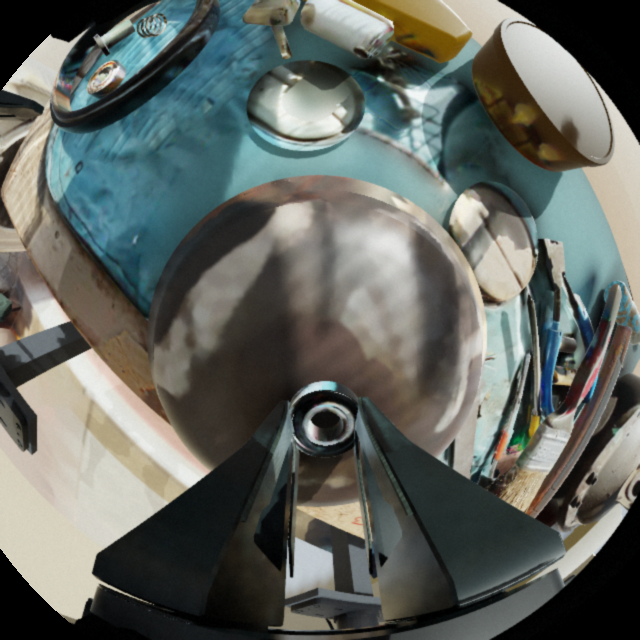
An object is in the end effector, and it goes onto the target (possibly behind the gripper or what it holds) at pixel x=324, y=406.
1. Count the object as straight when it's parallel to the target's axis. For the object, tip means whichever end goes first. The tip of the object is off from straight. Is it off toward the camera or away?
away

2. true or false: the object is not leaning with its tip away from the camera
false

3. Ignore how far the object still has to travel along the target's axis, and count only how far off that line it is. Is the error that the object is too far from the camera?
Yes

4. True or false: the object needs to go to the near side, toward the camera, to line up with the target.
True

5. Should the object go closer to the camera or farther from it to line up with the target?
Closer
